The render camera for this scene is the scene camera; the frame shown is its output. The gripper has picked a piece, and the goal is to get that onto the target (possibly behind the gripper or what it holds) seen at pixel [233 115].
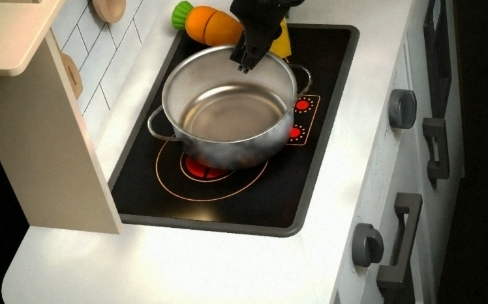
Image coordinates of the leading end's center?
(235, 129)
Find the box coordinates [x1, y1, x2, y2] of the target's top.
[101, 24, 352, 228]
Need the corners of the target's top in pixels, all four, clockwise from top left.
(186, 24), (352, 29), (291, 228), (101, 212)
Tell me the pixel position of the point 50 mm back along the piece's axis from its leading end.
(229, 92)
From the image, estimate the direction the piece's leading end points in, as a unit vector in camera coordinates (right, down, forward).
[0.10, 0.64, 0.76]
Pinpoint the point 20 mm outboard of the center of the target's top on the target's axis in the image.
(229, 100)
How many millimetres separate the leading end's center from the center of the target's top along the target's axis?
10.3 mm
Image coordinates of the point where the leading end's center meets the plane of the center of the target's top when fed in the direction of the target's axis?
(237, 136)
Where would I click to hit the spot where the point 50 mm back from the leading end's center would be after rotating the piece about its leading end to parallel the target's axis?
(224, 90)
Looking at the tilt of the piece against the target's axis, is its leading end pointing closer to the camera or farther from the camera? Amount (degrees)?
farther, 6 degrees
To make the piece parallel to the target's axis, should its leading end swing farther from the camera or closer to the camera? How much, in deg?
closer, 6 degrees
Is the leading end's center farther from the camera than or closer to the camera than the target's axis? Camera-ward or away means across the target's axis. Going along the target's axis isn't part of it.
closer
